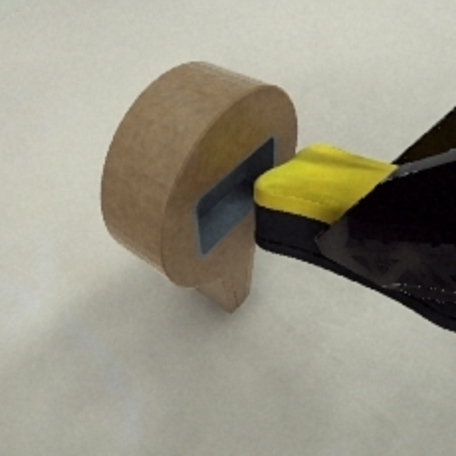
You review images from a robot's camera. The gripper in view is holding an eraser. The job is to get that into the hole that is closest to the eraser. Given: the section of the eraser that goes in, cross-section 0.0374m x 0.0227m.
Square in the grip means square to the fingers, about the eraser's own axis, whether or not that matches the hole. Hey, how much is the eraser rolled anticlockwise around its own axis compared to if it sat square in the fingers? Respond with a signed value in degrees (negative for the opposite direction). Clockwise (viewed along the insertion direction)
-3

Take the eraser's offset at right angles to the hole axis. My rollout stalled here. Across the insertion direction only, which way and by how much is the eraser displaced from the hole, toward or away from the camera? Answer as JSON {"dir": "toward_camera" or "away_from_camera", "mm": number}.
{"dir": "away_from_camera", "mm": 10.9}

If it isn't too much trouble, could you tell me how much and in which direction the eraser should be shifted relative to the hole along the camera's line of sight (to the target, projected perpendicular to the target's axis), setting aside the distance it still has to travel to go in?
10.9 mm toward the camera

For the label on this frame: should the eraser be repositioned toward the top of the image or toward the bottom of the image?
Bottom

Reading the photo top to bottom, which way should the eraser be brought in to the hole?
Toward the bottom

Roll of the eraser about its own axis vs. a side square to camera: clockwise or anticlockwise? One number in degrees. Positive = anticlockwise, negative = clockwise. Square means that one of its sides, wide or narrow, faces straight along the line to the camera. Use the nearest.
34

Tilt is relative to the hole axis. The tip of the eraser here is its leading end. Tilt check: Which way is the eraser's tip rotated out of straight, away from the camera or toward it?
The tip is rotated 9° away from the camera.

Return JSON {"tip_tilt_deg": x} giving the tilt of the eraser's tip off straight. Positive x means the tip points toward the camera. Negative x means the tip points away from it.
{"tip_tilt_deg": -9}

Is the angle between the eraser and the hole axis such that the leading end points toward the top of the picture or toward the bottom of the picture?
Down

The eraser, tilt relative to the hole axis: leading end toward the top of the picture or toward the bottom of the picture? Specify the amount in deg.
Down, 7°

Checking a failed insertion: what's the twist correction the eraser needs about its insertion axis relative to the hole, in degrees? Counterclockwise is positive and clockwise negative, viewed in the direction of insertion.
11°

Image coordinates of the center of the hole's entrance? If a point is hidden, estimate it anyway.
(238, 195)

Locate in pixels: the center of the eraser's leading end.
(279, 190)

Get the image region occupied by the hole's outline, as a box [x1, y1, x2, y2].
[194, 133, 275, 257]

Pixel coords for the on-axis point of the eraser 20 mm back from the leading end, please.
(334, 208)

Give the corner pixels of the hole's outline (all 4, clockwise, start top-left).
(194, 204), (275, 133), (272, 189), (202, 257)

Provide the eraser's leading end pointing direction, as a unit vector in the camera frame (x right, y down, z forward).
[-0.72, -0.33, 0.61]

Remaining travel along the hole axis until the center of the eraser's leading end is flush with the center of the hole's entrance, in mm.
7.2 mm

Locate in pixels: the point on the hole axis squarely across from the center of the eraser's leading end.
(257, 205)

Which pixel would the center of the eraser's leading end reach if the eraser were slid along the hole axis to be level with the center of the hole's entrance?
(261, 182)

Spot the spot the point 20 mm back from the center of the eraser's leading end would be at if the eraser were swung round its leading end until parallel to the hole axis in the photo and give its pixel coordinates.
(333, 217)
